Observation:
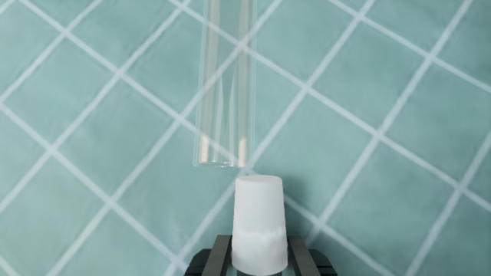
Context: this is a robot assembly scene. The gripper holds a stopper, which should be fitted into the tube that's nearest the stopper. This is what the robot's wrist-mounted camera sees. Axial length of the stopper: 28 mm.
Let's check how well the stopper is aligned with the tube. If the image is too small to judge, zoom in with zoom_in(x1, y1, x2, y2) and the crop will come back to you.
zoom_in(120, 46, 350, 276)
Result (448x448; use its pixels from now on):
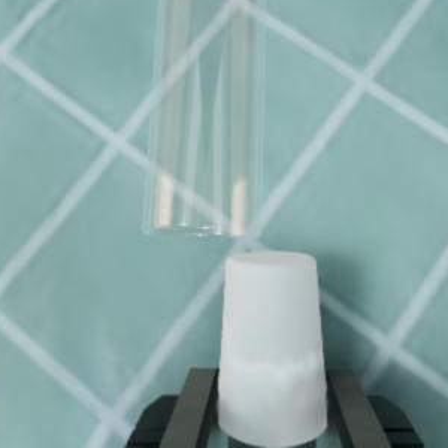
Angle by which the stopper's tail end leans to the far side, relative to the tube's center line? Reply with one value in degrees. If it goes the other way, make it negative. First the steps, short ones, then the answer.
If it were straight, the stopper would be seen about 89° from end-on
It's seen about 99° from end-on
Its tail end leans 99 - 89 = 10° to the far side, so its leading end points to the near side
Answer: +10
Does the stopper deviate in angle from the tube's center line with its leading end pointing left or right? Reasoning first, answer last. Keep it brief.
Leading end at (270,256)
20 mm back along its center line: (271,370)
If it were straight, that would be at (269,377)
The difference has a component of 4.0 px right
At about 5.78 px/mm, that's 4.0 / 5.78 = 0.7 mm
Its tail end leans asin(0.7 / 20) = 2° that way, so its leading end points left
Answer: left
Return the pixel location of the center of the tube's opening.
(202,234)
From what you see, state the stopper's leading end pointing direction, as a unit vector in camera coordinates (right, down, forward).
[-0.01, -1.00, 0.02]
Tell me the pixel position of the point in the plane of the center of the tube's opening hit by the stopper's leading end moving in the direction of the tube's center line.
(271,238)
